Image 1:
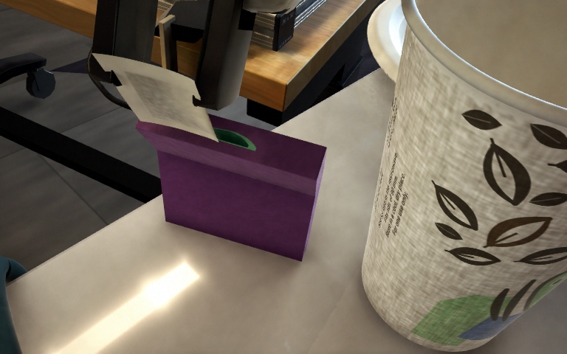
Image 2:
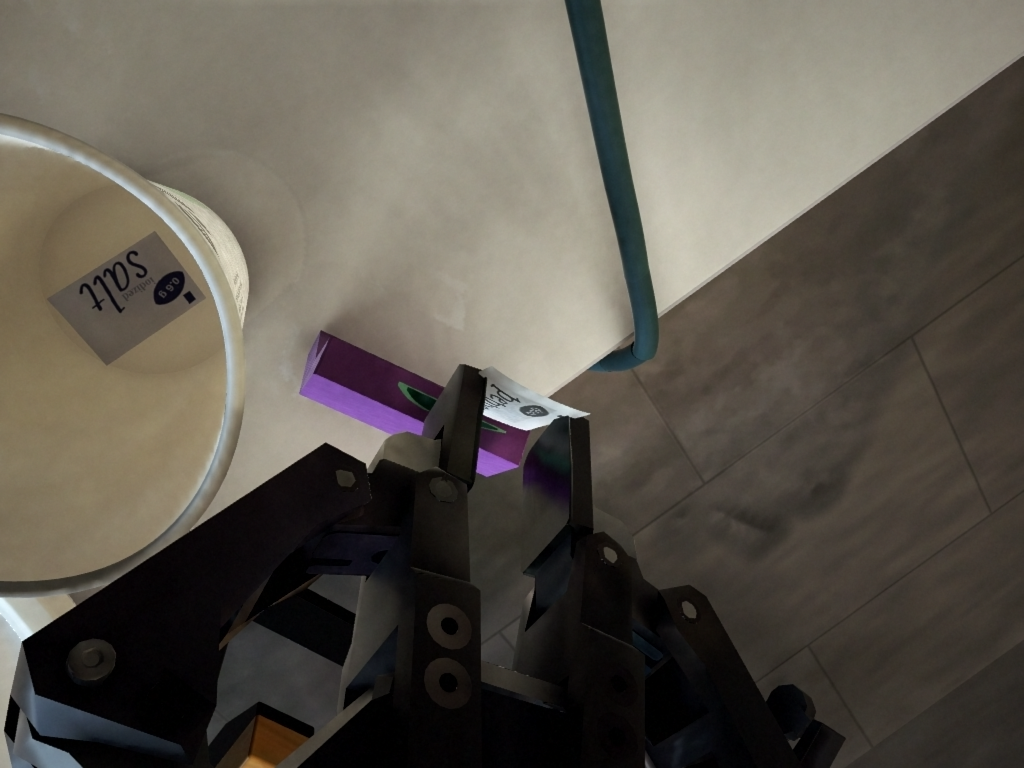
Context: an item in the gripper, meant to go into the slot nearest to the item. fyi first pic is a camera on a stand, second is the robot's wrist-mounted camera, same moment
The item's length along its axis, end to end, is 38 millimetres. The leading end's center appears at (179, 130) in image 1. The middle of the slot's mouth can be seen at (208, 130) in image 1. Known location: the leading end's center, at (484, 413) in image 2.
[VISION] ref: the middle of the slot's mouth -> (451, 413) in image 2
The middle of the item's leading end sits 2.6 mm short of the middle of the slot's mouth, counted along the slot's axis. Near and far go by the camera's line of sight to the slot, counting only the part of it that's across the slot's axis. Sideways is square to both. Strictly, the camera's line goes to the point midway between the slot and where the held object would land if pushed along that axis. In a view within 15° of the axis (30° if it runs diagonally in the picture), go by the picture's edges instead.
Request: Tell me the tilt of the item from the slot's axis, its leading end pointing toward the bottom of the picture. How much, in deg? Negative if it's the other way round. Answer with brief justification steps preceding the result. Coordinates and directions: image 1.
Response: Leading end at (179, 130)
30 mm back along its center line: (152, 81)
If it were straight, that would be at (149, 90)
The difference has a component of 8.6 px toward the top of the picture
At about 3.61 px/mm, that's 8.6 / 3.61 = 2.4 mm
Its tail end leans asin(2.4 / 30) = 5° that way, so its leading end points toward the bottom of the picture
Answer: 5
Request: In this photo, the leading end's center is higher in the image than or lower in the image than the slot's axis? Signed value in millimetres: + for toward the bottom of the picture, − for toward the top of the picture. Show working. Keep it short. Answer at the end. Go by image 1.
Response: Leading end at (179, 130), slot at (208, 130)
Gap along the axis ≈ 2.6 mm
Pushed straight in, it lands at (182, 133)
Its miss has a component of 2.1 px toward the bottom of the picture
Scale that way ≈ 2.94 px/mm
Offset = 2.1 / 2.94 = 0.7 mm
Answer: 0.7
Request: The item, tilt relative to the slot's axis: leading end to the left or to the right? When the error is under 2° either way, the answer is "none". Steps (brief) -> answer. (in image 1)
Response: Leading end at (179, 130)
30 mm back along its center line: (152, 81)
If it were straight, that would be at (149, 90)
The difference has a component of 2.7 px to the right
At about 3.86 px/mm, that's 2.7 / 3.86 = 0.7 mm
Its tail end leans asin(0.7 / 30) = 1° that way, so its leading end points to the left
Answer: none
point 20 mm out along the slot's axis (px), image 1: (194, 106)
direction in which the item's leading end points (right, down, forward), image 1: [0.02, 0.32, 0.95]
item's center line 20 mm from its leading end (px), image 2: (511, 403)
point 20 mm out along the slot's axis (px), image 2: (478, 398)
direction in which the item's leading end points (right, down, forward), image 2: [-0.38, 0.16, 0.91]
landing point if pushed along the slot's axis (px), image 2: (480, 415)
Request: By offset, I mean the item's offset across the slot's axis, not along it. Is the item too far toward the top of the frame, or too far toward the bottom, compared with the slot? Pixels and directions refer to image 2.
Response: Too far toward the bottom
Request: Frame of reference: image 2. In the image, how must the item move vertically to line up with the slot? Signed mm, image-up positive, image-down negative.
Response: +4.2 mm
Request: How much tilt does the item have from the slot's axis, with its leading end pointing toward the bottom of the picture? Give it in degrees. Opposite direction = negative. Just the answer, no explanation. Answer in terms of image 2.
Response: -3
